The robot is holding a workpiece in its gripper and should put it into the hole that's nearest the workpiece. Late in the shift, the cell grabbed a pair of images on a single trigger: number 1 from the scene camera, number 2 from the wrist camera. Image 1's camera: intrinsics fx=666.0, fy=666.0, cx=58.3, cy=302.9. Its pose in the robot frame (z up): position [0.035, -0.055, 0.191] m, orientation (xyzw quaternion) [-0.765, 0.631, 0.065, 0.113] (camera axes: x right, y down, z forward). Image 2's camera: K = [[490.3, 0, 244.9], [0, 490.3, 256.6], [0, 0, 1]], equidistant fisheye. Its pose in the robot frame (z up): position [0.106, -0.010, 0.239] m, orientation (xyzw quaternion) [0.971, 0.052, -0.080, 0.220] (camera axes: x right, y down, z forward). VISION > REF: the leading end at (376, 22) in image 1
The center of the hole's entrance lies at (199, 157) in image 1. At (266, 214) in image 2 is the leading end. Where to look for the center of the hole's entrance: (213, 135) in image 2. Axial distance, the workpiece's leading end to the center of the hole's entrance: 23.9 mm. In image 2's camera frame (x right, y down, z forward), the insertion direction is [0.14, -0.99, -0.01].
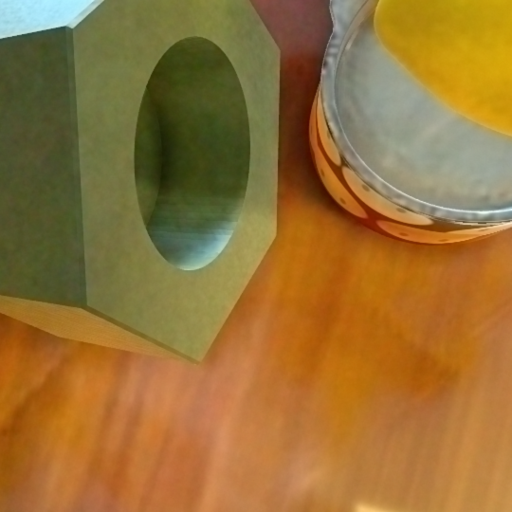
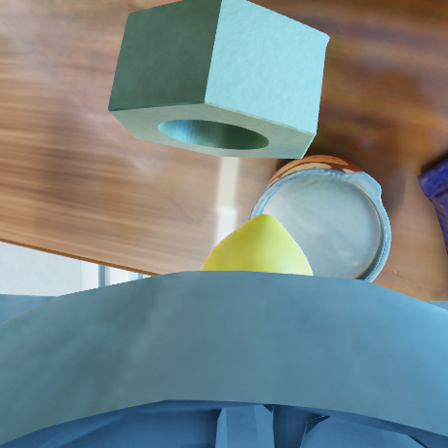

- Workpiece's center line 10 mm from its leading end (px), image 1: (451, 7)
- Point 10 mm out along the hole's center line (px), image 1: (255, 155)
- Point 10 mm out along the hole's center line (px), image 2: (209, 164)
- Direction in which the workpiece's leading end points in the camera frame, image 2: [0.13, -0.99, 0.07]
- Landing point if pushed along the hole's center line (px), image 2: (275, 143)
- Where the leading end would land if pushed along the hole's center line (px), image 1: (228, 43)
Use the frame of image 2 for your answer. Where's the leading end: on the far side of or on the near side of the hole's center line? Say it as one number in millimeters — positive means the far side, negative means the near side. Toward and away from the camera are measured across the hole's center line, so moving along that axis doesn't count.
-1.2
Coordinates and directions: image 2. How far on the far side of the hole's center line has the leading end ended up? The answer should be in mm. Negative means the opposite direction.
-1.2
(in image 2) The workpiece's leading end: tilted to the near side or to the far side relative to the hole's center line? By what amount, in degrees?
Far side, 4°
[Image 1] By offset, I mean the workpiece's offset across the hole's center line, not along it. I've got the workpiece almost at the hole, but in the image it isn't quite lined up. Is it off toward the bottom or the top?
top
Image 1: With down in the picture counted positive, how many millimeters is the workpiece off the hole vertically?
-18.1 mm
